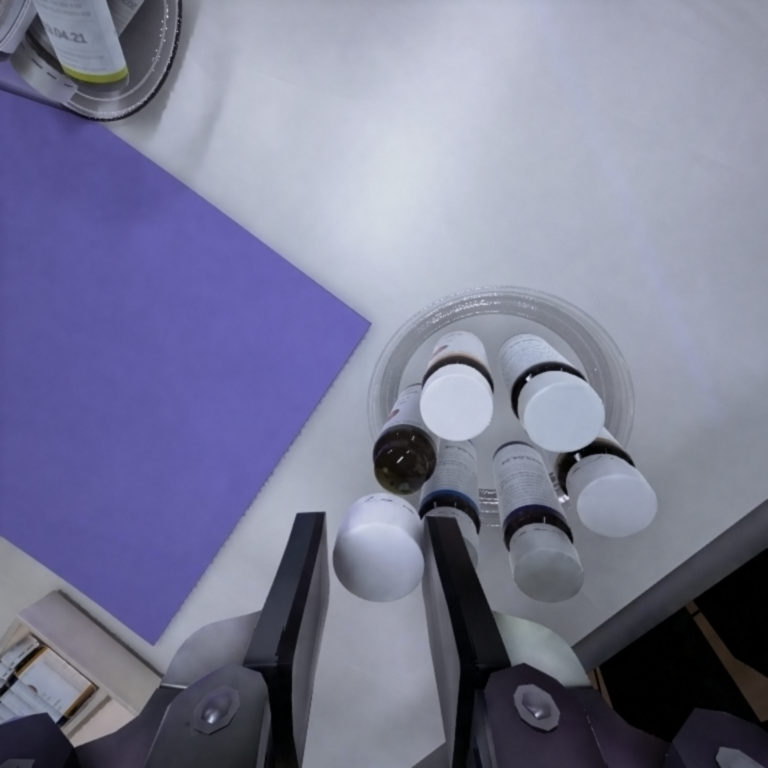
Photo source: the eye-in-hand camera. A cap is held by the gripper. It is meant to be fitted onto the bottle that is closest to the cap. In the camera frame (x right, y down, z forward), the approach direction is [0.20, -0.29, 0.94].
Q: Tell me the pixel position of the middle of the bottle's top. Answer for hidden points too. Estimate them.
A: (399, 472)

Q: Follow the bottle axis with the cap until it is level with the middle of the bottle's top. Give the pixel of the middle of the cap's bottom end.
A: (401, 467)

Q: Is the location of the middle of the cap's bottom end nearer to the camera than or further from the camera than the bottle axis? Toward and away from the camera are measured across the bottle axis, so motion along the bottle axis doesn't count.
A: nearer

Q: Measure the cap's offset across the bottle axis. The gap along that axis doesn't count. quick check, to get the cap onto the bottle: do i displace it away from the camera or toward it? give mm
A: away from the camera, 1.9 mm

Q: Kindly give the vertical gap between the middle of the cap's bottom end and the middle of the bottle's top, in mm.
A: 31.4 mm

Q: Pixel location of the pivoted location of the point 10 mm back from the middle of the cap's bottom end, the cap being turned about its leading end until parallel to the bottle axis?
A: (373, 555)

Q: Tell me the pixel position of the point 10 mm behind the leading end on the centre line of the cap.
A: (379, 554)

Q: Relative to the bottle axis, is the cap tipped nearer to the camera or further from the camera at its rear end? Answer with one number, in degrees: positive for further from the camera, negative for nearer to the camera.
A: -5

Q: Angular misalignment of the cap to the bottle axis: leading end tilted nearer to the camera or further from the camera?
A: further

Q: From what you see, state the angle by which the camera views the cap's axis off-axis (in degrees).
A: 36°

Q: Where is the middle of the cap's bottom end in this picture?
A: (382, 527)

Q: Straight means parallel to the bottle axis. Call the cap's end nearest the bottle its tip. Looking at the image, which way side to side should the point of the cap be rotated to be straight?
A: Right

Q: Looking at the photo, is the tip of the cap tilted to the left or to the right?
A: To the left.

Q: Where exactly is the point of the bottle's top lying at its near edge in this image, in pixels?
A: (406, 449)

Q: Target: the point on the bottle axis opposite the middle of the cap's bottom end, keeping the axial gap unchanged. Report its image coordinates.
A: (380, 533)
